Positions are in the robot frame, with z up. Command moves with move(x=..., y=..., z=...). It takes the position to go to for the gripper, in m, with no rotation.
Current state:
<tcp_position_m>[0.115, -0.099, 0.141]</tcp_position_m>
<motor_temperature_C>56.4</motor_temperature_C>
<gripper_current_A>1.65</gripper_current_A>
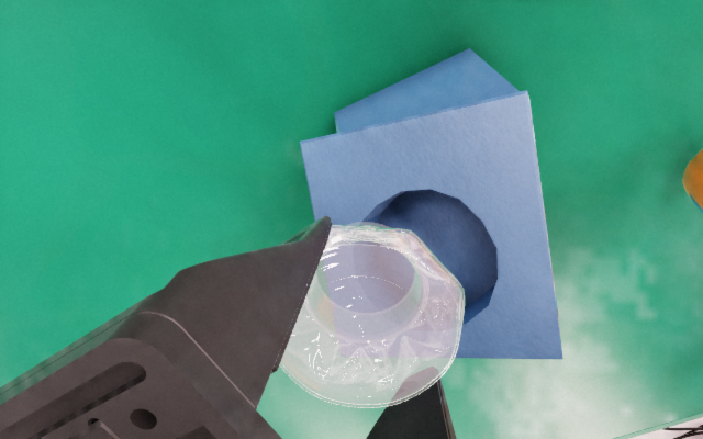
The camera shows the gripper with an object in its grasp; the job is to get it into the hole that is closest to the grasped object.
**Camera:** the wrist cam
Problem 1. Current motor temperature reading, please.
56.4 C
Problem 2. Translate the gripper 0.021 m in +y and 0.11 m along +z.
move(x=0.115, y=-0.078, z=0.251)
